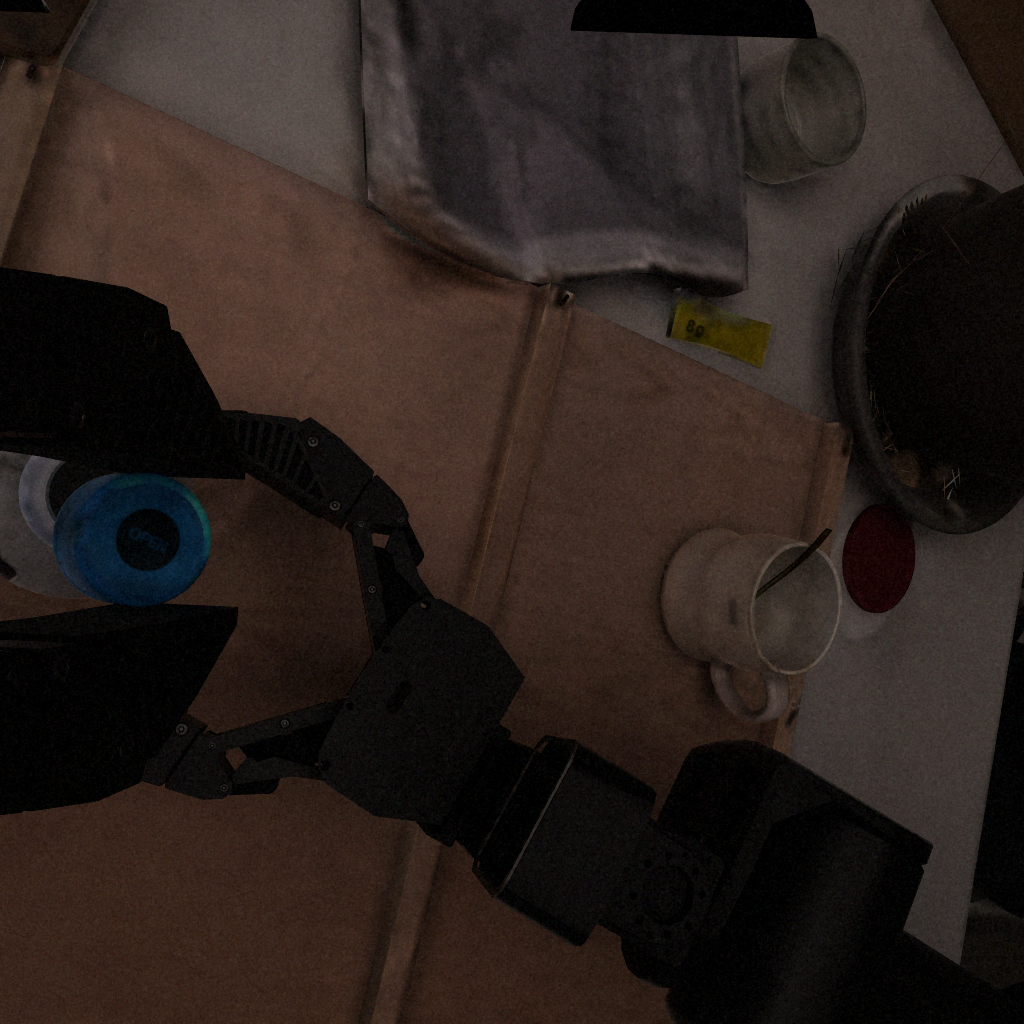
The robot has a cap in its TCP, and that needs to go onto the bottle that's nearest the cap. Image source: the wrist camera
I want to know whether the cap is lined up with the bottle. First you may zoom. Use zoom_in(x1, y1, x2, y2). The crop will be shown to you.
zoom_in(0, 400, 300, 700)
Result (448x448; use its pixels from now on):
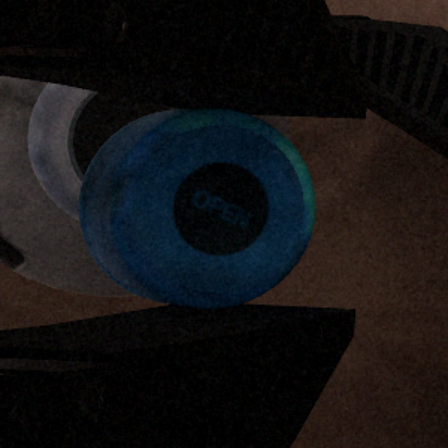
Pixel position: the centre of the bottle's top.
(147, 142)
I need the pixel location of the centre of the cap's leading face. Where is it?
(183, 206)
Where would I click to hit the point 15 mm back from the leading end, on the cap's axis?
(217, 208)
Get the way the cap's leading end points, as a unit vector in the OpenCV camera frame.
[-0.67, 0.00, 0.74]
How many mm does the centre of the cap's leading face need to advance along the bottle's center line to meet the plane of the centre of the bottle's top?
Hard to tell when looking along the axis: probably 1 to 26 mm. A side view would settle it.
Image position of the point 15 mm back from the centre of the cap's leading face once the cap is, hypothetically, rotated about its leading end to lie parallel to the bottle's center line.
(197, 213)
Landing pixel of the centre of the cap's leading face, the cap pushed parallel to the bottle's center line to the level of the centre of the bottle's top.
(175, 201)
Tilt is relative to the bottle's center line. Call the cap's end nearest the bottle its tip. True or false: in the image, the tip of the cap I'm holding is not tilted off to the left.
False
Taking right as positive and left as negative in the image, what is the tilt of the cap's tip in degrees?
-11°
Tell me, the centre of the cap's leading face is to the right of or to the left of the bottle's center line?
right
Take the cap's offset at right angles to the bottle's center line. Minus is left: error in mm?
4.0 mm
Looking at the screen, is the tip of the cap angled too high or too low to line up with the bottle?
Too low
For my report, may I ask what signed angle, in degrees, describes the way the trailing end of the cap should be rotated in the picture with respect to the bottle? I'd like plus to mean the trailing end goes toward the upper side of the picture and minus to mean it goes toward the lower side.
-2°
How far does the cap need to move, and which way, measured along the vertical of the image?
10.0 mm toward the top
